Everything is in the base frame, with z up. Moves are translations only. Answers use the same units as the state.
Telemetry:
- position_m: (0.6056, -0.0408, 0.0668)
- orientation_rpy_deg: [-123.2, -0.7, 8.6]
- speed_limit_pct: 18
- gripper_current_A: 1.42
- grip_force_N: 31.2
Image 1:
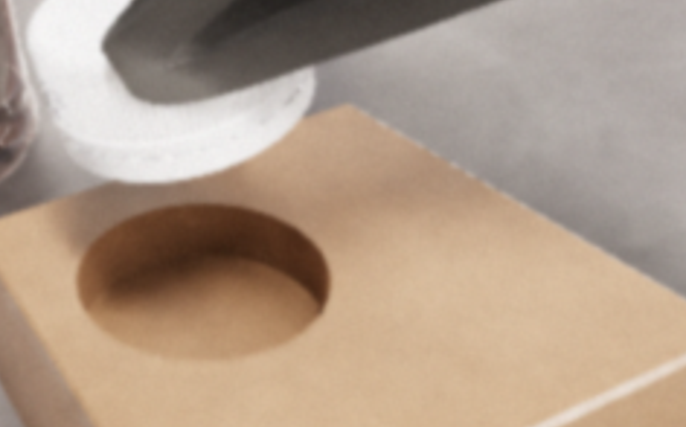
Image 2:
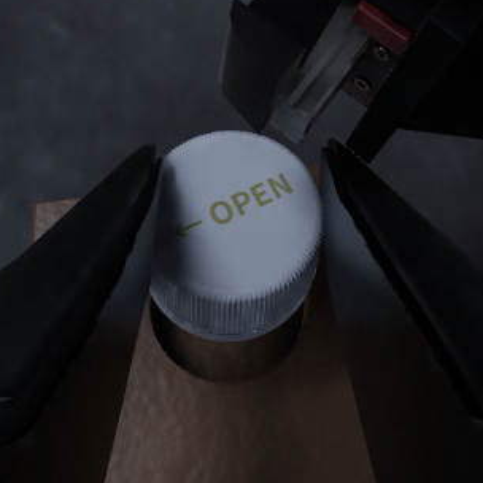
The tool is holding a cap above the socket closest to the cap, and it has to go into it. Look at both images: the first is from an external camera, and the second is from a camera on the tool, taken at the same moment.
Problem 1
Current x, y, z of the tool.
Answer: (0.6056, -0.0408, 0.0668)
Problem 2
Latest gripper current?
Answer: 1.42 A
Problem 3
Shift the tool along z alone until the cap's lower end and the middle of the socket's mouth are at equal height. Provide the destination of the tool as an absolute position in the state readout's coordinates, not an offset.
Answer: (0.6056, -0.0408, 0.0412)
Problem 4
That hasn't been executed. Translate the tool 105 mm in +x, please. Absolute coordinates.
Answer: (0.7106, -0.0408, 0.0668)
